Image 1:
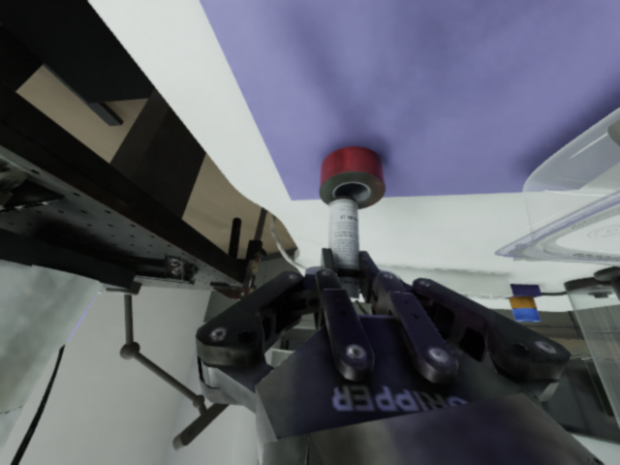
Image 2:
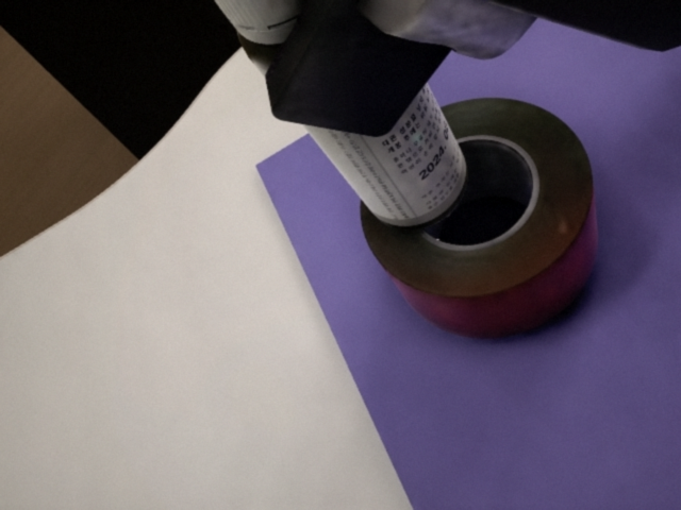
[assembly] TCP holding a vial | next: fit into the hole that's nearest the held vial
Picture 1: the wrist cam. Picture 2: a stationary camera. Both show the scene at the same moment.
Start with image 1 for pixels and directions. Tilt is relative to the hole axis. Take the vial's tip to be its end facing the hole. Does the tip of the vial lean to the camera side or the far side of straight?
It leans to the camera side, by 3°.

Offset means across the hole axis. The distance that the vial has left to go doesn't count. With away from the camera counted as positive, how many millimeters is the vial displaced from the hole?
9.4 mm

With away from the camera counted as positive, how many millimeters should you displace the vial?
-9.4 mm

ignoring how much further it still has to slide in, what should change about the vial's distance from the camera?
make it closer

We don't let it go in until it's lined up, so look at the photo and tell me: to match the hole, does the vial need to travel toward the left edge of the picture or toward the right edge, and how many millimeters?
Toward the right edge, 6.8 mm
